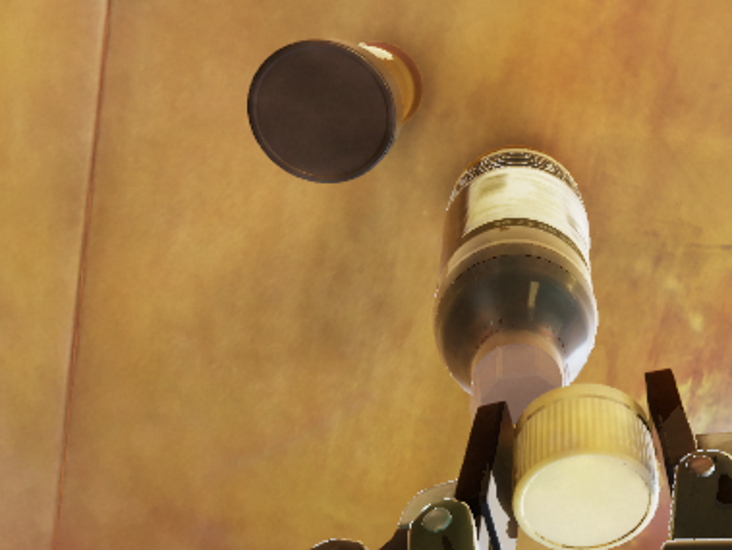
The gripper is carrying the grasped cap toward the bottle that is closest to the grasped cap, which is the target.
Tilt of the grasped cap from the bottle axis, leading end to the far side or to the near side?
near side
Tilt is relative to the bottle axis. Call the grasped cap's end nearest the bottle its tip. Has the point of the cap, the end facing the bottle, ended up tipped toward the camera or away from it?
Toward the camera
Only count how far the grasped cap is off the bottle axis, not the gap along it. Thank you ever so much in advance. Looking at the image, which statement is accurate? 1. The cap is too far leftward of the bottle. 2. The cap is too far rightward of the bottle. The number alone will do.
2
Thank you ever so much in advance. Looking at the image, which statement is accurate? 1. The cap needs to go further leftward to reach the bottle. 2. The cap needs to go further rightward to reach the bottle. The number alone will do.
1
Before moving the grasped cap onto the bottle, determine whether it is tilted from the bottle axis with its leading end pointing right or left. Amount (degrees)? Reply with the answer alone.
right, 4 degrees
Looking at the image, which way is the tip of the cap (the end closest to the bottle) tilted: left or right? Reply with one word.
right
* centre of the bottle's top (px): (523, 418)
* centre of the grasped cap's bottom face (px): (582, 437)
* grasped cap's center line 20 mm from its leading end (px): (587, 506)
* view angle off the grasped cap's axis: 45 degrees
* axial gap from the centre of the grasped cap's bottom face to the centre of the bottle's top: 10 mm
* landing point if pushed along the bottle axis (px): (578, 414)
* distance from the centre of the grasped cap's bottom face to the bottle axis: 14 mm
